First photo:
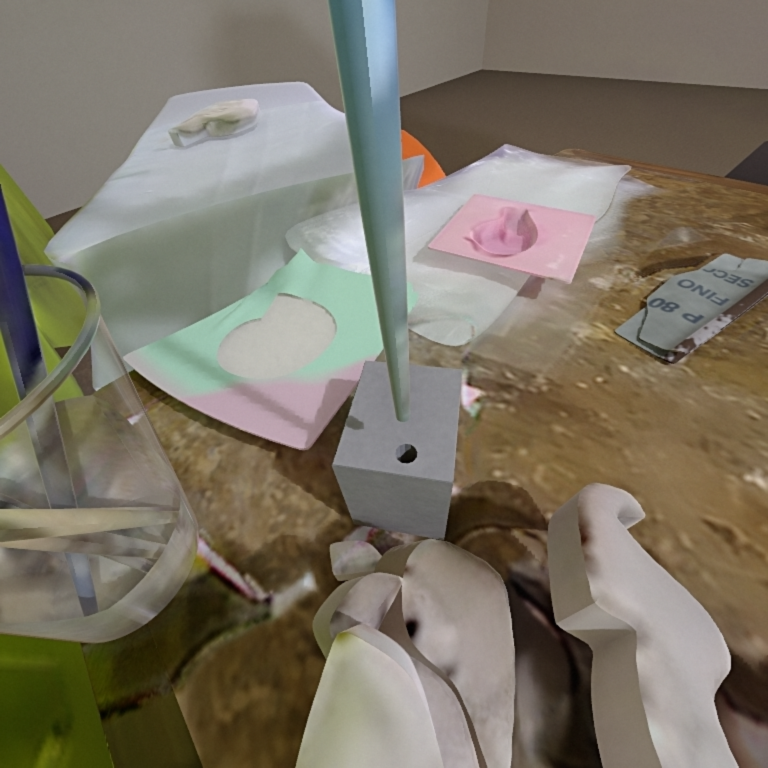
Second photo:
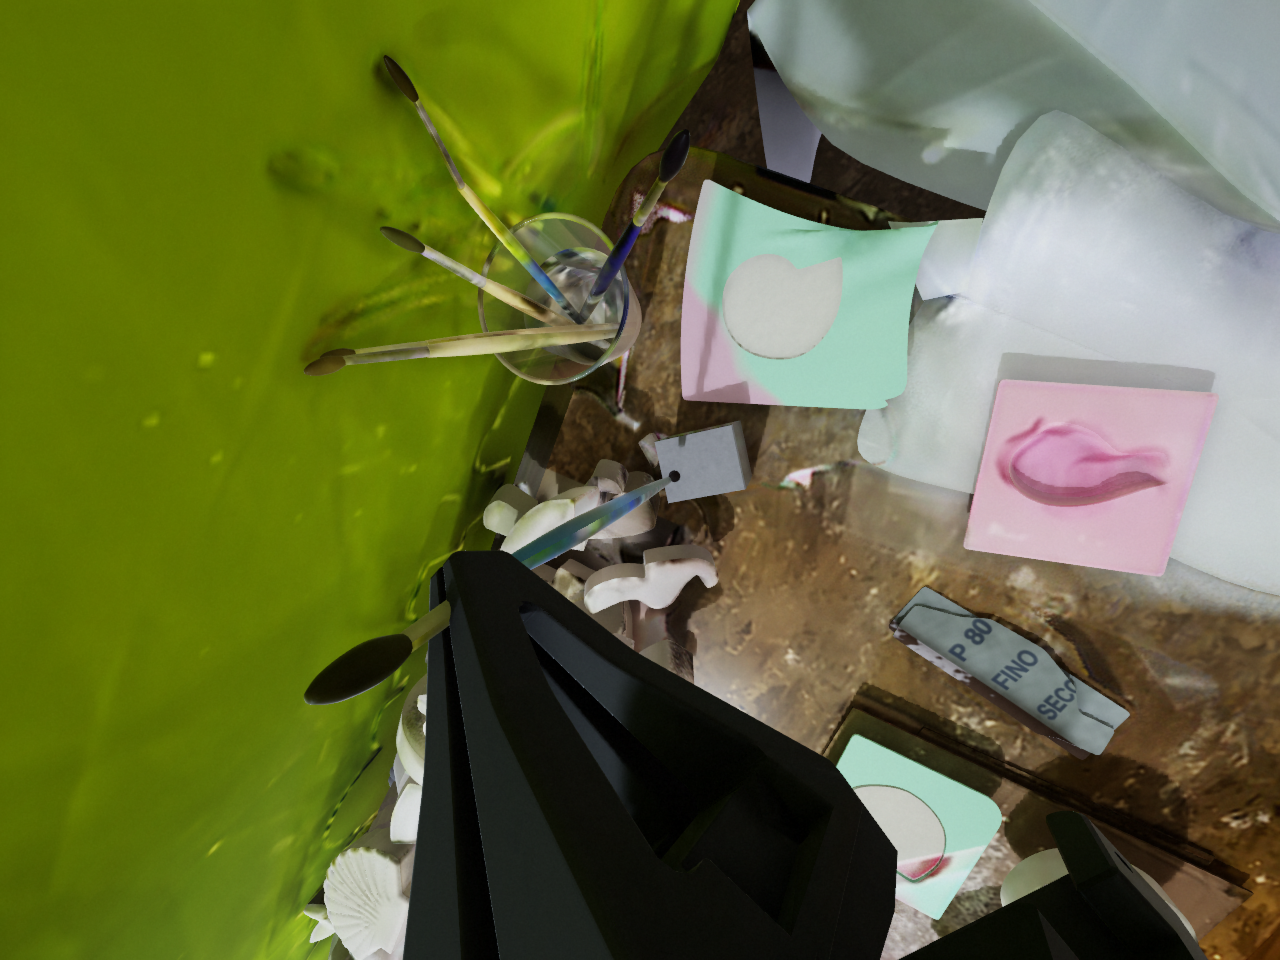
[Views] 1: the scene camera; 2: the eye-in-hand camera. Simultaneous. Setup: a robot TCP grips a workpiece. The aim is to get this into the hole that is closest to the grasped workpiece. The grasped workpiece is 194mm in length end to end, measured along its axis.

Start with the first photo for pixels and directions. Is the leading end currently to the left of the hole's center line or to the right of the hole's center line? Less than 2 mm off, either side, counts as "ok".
ok
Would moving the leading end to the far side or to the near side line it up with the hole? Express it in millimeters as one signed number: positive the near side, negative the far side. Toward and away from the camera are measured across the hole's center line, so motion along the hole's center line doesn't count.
1
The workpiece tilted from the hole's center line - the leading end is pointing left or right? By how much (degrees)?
right, 1 deg
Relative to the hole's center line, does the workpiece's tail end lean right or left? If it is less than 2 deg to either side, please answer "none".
none
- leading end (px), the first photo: (403, 416)
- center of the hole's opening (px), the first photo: (406, 453)
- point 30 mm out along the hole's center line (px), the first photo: (402, 382)
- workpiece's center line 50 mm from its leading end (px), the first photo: (384, 201)
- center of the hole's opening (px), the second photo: (674, 476)
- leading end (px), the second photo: (667, 480)
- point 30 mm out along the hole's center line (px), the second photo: (660, 485)
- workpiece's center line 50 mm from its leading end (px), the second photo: (639, 497)
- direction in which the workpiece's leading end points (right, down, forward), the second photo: [0.27, -0.13, 0.95]
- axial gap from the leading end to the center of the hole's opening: 17 mm
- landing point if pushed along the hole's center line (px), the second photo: (675, 475)
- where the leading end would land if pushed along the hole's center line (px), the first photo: (405, 451)
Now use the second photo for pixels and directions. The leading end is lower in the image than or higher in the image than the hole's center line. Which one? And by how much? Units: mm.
0 mm
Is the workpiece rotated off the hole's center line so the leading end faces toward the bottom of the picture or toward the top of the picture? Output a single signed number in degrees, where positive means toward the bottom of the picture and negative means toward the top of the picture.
1
